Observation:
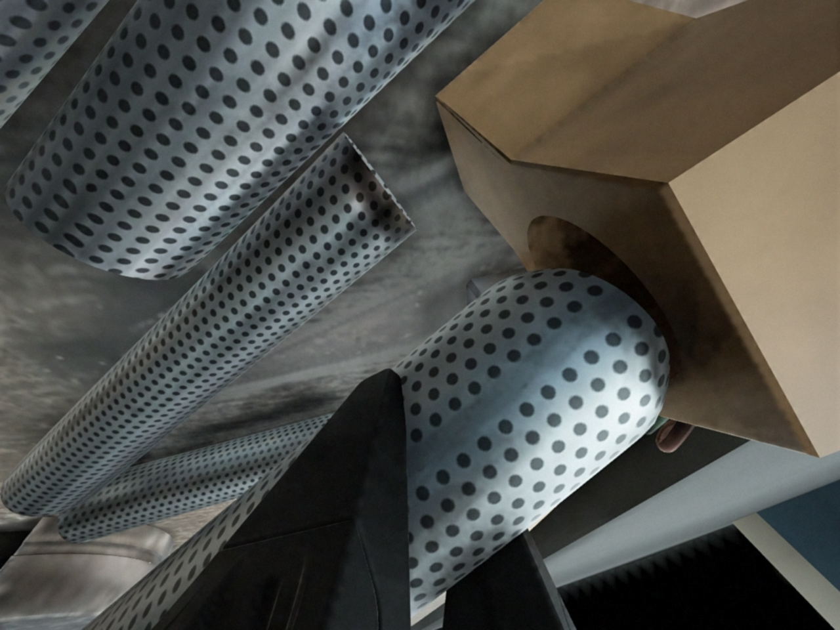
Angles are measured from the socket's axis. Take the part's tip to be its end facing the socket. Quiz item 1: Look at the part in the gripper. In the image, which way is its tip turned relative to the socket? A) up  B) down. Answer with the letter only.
A
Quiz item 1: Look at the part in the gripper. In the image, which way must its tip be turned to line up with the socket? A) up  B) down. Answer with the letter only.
B
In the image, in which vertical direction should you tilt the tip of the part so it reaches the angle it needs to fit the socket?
Down
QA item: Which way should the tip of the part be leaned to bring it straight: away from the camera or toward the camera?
The tip should be leaned 6° toward the camera.
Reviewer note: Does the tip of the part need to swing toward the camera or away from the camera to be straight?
The tip needs to swing 6° toward the camera.
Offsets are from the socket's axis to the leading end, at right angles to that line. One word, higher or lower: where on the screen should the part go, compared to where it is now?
higher
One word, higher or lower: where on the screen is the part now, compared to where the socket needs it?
lower
